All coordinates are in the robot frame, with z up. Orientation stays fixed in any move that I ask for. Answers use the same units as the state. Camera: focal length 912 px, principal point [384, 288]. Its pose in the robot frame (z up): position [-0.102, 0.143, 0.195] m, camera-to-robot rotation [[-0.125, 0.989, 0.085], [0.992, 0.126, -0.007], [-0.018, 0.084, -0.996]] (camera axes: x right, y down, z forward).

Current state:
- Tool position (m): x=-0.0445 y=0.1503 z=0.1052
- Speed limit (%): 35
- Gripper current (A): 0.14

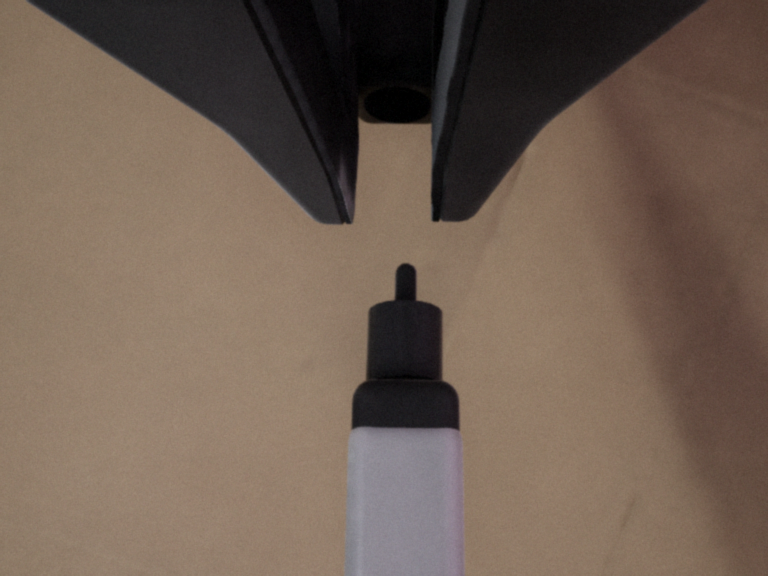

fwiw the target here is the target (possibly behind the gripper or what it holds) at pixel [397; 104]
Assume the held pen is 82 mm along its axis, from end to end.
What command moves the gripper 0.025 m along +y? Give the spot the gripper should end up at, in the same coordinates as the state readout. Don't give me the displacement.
x=-0.0445 y=0.1753 z=0.1052

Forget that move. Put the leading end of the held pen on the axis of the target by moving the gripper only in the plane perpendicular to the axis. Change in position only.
x=-0.0008 y=-0.0017 z=0.0032
